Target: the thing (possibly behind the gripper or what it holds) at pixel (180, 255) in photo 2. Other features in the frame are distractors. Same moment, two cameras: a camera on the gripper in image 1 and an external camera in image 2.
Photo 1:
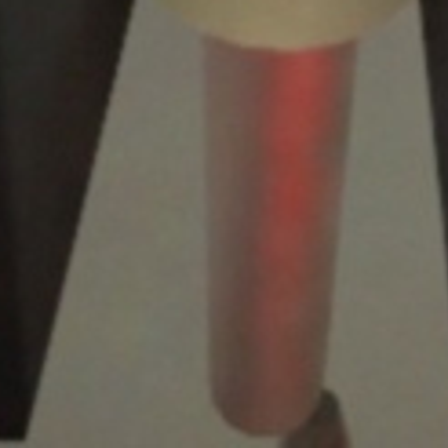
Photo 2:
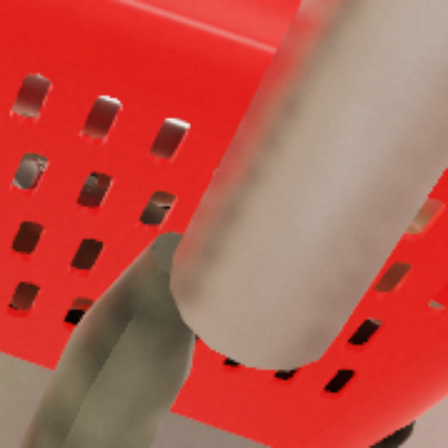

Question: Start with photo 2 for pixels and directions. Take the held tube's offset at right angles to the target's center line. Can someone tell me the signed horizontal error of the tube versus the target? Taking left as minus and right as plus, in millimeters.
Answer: +5.8 mm

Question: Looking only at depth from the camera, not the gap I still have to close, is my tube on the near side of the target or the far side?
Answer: It's on the near side.

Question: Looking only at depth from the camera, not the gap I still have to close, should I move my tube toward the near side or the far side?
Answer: Toward the far side.

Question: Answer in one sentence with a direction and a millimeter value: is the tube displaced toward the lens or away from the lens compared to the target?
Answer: It is displaced 1.7 mm toward the lens.
